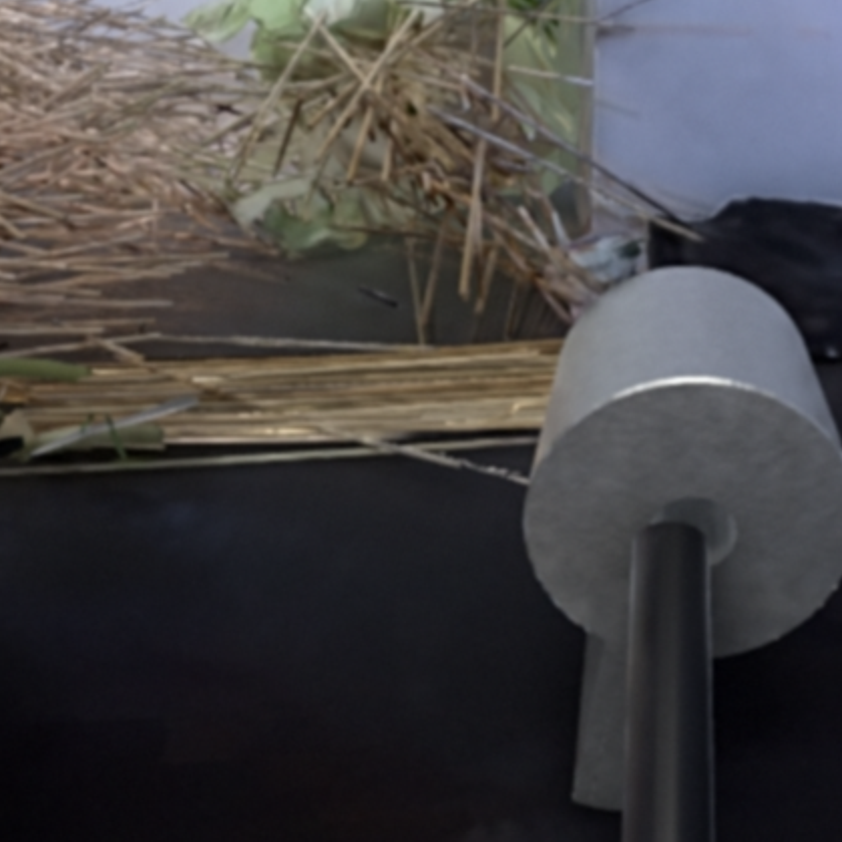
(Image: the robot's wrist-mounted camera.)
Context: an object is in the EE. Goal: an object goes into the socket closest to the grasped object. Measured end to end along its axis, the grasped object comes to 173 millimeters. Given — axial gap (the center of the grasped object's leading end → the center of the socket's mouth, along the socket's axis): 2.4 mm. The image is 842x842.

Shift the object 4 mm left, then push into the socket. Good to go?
Not yet. That move goes the wrong way. Tilt the object's rear end 2° right and 20° to the near side, pivoting on its leading end. Shift the object 4 mm right. Then push it straight in.

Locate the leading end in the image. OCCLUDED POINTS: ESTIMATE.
[670, 543]

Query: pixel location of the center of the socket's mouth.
[693, 533]

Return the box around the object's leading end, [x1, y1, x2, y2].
[633, 521, 707, 563]

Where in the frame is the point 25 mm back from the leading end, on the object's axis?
[668, 677]

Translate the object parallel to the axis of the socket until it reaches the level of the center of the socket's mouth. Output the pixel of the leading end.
[670, 535]

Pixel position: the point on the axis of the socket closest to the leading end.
[693, 542]

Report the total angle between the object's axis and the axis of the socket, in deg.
20
